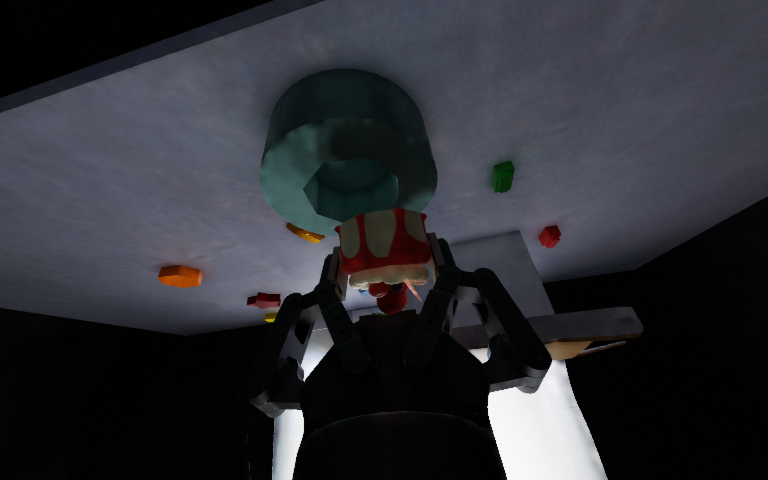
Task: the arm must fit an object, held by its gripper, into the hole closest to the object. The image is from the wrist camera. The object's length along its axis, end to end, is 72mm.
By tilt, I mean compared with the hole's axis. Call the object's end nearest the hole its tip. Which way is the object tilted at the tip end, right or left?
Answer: Left

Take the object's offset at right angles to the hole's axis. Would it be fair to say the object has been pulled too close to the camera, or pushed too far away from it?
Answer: pushed

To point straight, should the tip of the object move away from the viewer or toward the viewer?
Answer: away

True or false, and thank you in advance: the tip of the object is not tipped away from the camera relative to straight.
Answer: True
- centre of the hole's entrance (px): (352, 195)
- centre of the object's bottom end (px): (380, 225)
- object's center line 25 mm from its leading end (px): (385, 257)
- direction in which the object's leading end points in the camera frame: [-0.14, -0.97, 0.22]
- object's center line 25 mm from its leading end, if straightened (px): (383, 254)
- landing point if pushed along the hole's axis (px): (378, 204)
